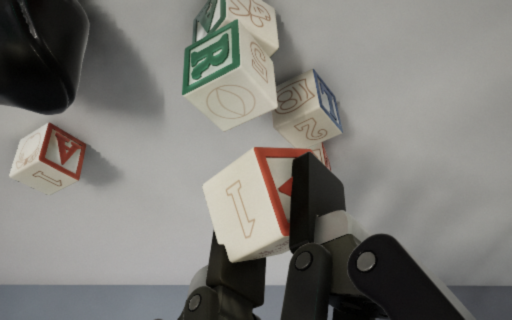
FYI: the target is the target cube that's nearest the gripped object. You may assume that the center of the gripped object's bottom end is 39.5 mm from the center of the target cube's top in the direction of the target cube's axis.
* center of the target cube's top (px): [231, 102]
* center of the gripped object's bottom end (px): [256, 166]
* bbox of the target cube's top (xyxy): [180, 65, 279, 133]
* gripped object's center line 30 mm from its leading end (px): [283, 246]
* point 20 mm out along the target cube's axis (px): [231, 139]
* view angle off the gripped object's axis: 72.3 degrees
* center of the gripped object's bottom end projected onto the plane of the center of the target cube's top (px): [251, 86]

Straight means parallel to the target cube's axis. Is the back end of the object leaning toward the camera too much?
No

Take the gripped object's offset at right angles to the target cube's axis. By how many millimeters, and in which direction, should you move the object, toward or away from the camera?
8.8 mm away from the camera

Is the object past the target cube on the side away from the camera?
No

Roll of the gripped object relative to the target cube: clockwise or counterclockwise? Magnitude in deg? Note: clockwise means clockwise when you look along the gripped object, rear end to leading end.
counterclockwise, 19.9 degrees

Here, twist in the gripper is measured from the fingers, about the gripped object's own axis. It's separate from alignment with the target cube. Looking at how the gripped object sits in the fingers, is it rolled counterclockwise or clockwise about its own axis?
counterclockwise

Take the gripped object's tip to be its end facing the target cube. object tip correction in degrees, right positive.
14.7
